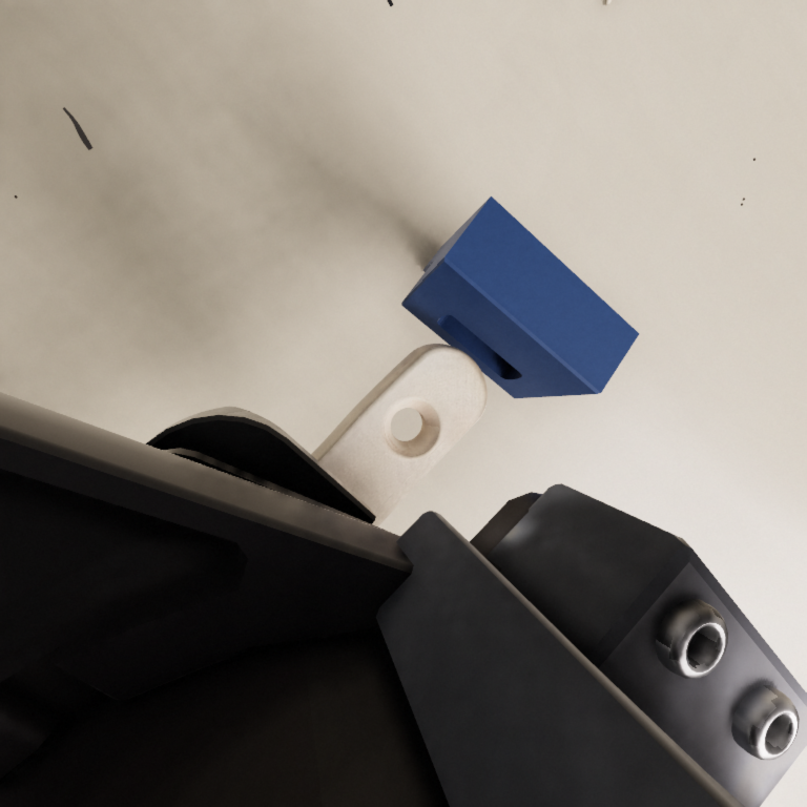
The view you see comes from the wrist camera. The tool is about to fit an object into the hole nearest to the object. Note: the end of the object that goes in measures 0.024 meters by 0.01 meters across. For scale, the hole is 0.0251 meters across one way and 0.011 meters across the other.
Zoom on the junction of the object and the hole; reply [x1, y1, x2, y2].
[320, 240, 640, 560]
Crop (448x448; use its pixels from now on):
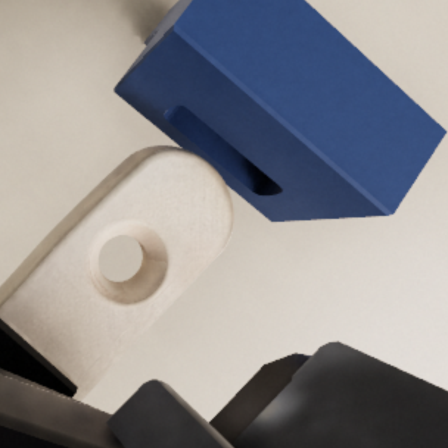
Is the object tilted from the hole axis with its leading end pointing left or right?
Right
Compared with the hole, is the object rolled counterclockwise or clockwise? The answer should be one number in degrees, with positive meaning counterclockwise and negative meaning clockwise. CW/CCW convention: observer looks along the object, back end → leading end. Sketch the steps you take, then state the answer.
Across its leading end, its midline runs from [188, 143] to [230, 193]
Matched to the hole, that would run from [187, 144] to [232, 193]
So it's rolled about 8° clockwise
=> -8
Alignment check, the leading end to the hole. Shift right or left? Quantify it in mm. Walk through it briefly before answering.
Leading end at [209, 169], hole at [221, 152]
Gap along the axis ≈ 3.1 mm
Pushed straight in, it lands at [219, 156]
Its miss has a component of 0.2 px left
Scale that way ≈ 5.48 px/mm
Offset = 0.2 / 5.48 = 0.0 mm
=> 0.0 mm
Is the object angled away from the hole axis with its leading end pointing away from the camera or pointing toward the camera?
Toward
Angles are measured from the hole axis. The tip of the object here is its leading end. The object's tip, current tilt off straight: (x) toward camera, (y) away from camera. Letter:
x
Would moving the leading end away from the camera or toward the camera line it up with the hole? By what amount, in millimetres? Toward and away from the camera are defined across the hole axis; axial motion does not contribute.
2.2 mm toward
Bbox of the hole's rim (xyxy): [159, 101, 287, 197]
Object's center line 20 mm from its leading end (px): [133, 245]
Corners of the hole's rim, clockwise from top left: [159, 114], [179, 101], [287, 192], [258, 197]
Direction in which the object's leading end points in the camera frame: [0.70, -0.70, 0.11]
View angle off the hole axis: 70°
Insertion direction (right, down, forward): [0.58, -0.80, 0.15]
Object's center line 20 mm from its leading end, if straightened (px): [147, 256]
